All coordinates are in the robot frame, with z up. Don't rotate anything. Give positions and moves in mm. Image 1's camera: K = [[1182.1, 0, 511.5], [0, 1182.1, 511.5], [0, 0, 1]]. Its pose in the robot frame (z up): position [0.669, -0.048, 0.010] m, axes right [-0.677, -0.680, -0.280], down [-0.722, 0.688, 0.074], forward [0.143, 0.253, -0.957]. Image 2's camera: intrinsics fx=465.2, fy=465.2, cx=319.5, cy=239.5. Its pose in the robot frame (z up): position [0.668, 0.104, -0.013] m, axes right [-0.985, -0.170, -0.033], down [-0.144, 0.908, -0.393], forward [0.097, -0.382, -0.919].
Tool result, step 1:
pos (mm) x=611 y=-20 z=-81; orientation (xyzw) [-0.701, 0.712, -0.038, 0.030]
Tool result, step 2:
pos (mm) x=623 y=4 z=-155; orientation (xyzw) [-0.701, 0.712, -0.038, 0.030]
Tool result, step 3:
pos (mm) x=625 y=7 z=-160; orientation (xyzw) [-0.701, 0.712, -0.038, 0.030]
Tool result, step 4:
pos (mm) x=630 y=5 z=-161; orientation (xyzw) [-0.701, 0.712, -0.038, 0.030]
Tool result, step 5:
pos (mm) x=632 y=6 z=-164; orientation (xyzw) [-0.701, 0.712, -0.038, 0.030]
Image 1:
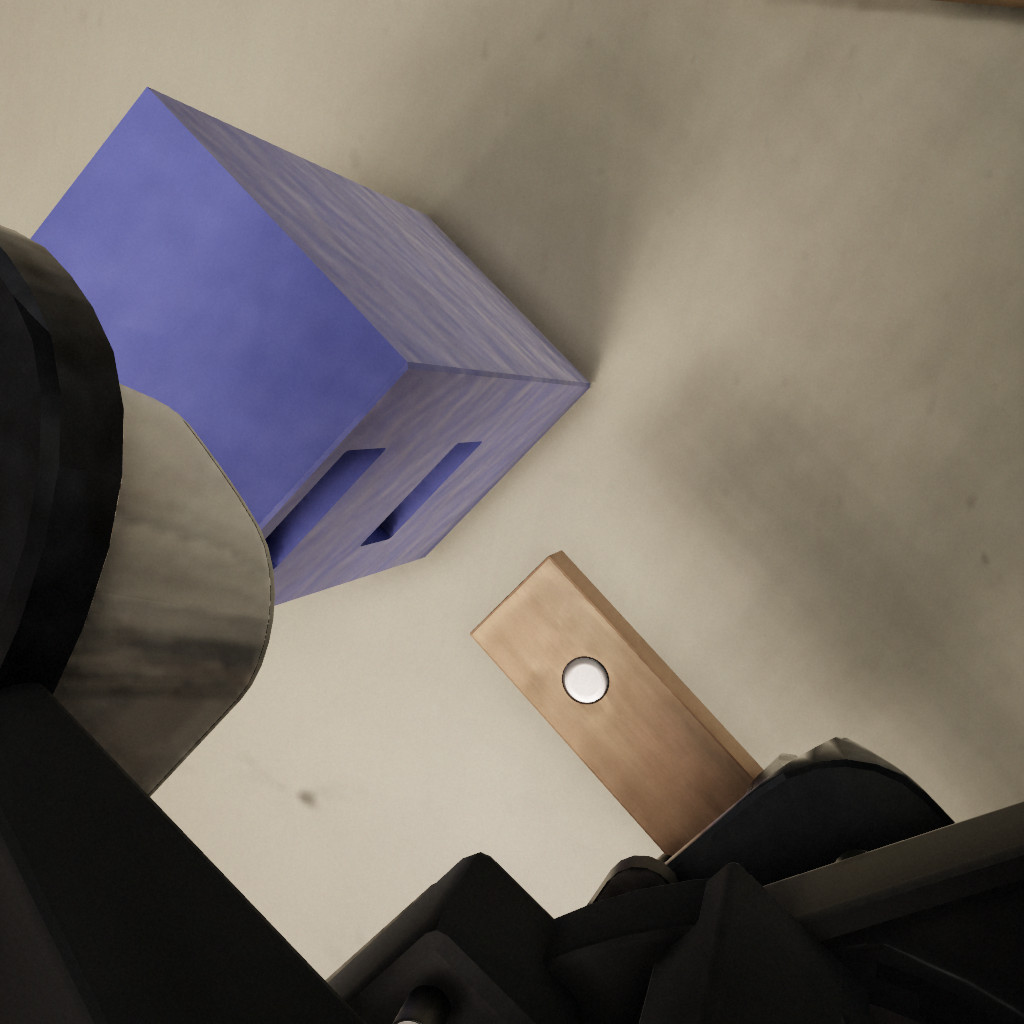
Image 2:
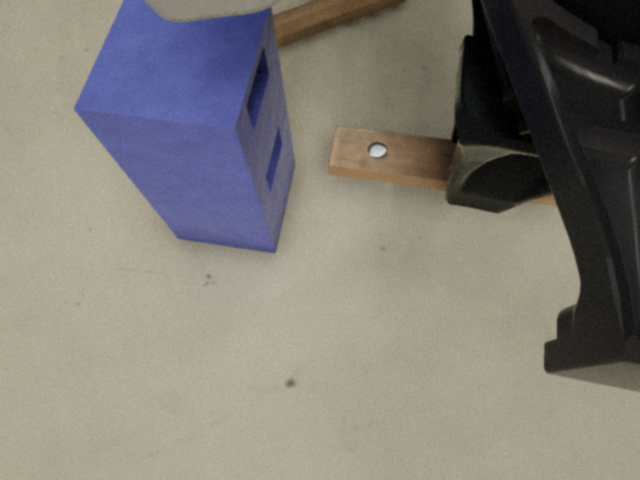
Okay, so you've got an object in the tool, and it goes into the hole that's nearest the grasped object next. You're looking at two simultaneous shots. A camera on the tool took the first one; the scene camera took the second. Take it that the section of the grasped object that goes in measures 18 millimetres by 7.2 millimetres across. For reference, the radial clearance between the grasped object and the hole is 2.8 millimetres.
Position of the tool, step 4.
x=630 y=5 z=-161

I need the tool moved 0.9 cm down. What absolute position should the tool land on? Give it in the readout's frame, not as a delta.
x=632 y=6 z=-173

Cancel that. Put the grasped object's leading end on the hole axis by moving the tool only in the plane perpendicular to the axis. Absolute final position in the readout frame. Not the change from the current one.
x=632 y=9 z=-172
